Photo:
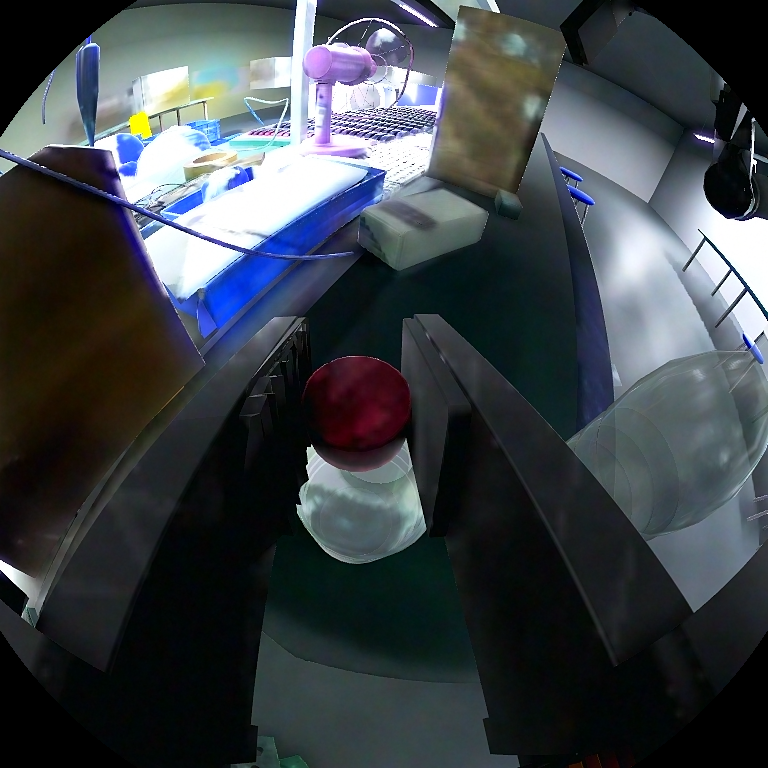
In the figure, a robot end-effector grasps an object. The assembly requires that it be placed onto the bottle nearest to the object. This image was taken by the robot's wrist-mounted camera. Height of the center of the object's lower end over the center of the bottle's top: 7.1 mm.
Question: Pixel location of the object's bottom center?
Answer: (357, 426)
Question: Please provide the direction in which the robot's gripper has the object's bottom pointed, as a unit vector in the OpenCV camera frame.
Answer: [-0.05, 0.57, 0.82]
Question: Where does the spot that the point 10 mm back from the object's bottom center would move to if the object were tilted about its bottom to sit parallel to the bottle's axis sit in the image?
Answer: (359, 407)
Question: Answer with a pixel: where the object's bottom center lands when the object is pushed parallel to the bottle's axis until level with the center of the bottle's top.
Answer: (356, 437)
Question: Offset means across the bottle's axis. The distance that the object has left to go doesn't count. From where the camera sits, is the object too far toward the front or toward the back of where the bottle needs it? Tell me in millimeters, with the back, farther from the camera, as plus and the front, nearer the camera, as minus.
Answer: +1 mm
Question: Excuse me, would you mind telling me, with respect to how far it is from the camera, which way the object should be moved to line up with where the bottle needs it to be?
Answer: Nearer the camera
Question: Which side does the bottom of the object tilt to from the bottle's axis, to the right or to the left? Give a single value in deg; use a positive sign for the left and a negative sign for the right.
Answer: -4
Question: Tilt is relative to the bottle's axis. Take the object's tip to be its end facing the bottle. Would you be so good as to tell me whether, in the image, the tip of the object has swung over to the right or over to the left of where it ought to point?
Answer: It has swung 4° over to the right.
